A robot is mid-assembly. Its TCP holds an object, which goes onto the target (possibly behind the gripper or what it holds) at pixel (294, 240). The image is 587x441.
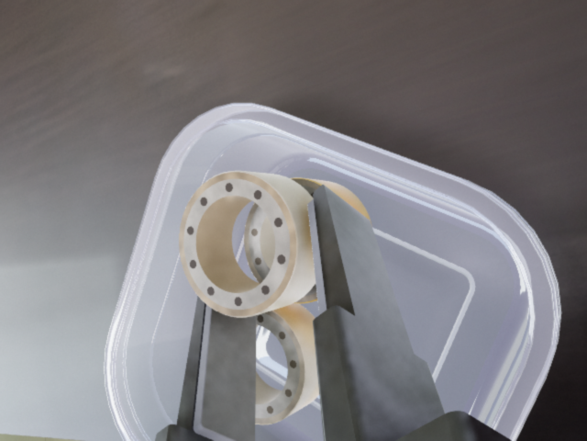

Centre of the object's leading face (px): (268, 240)
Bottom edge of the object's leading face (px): (272, 307)
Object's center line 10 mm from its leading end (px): (249, 242)
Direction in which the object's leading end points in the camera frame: [0.50, -0.02, 0.87]
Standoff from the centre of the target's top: 12.8 mm
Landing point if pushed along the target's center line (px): (289, 239)
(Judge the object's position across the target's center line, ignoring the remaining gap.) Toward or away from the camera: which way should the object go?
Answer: Toward the camera
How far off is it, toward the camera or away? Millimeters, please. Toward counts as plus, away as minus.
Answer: -1.8 mm
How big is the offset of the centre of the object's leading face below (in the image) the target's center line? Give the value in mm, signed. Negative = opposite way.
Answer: -0.4
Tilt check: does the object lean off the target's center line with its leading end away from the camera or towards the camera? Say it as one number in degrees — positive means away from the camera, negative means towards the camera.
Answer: 1
